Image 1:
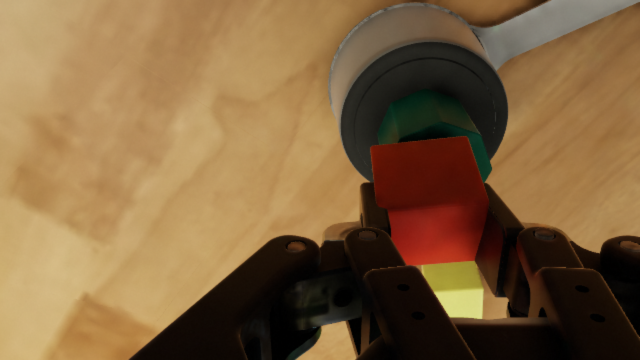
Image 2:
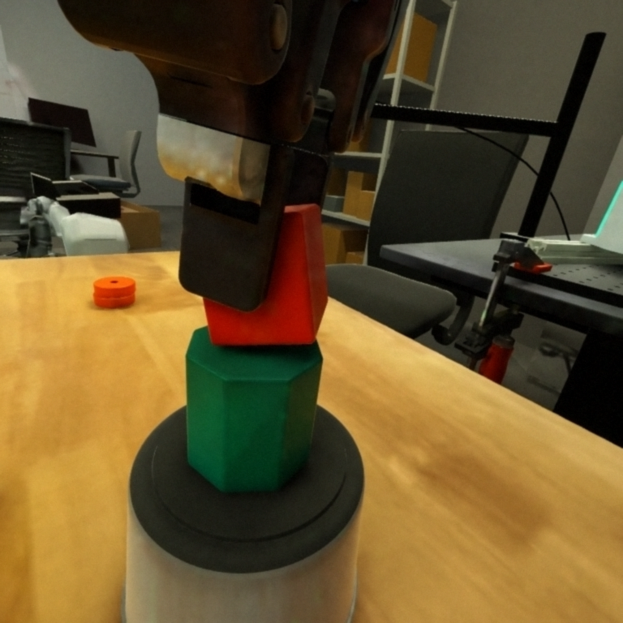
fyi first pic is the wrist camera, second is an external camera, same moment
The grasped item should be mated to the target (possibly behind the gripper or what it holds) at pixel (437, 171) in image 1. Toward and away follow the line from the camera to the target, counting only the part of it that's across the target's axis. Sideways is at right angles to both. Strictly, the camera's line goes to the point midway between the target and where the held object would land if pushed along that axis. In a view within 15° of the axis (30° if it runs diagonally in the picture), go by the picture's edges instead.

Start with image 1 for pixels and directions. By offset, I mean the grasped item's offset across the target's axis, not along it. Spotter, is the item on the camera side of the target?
Yes
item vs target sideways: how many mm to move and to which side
6.3 mm, right
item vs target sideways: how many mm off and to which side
6.3 mm, left
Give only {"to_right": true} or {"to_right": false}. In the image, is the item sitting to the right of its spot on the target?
{"to_right": false}
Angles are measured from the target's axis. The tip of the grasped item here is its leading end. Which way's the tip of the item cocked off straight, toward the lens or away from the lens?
Toward
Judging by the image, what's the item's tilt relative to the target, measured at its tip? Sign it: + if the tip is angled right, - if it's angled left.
4°
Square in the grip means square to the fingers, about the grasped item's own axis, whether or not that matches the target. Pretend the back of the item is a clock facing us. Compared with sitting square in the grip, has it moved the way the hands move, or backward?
It has moved backward, 7°.
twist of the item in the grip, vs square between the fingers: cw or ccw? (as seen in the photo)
ccw
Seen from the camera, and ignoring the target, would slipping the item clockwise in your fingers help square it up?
Yes
